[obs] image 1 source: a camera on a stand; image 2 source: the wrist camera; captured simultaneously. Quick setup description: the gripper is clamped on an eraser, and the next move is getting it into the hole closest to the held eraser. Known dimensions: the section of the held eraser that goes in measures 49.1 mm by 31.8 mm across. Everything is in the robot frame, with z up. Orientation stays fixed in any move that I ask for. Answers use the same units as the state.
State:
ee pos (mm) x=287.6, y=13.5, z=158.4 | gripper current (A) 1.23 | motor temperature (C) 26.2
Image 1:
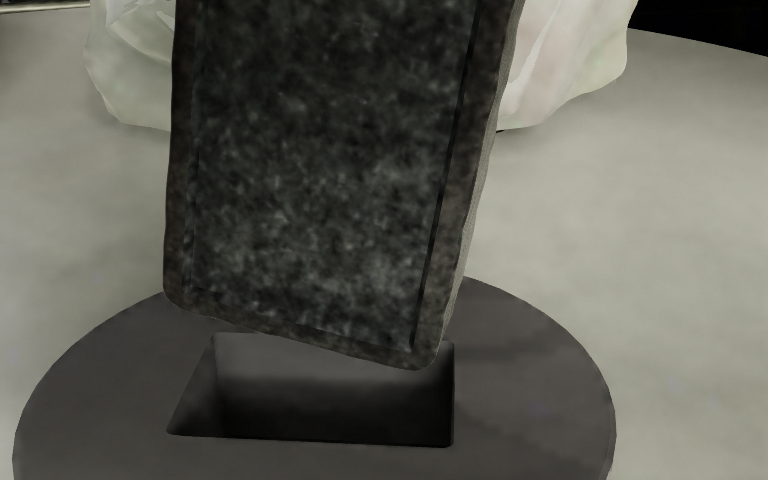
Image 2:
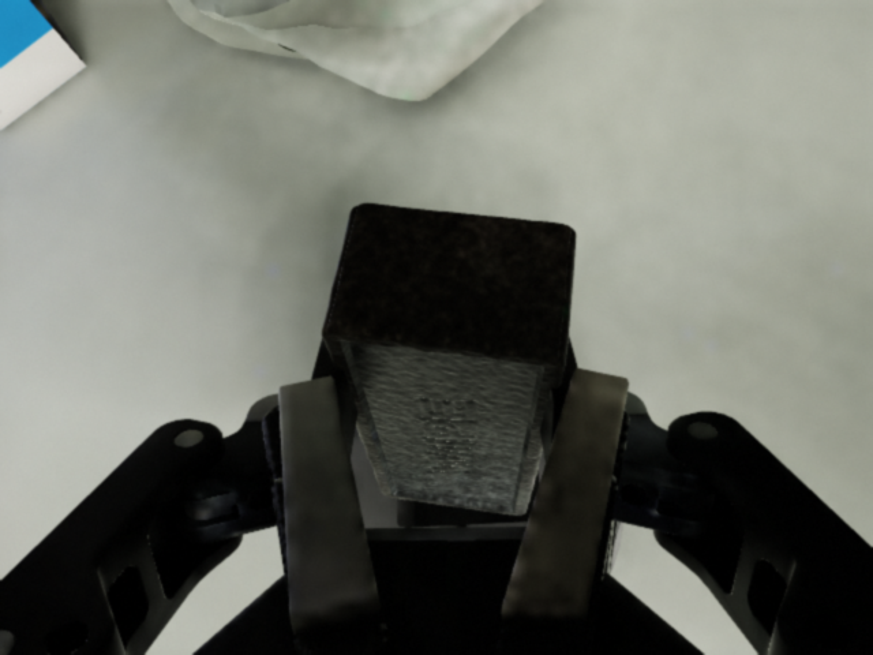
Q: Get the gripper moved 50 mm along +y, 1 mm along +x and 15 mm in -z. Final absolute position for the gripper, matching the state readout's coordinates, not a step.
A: x=288.6, y=63.5, z=143.4
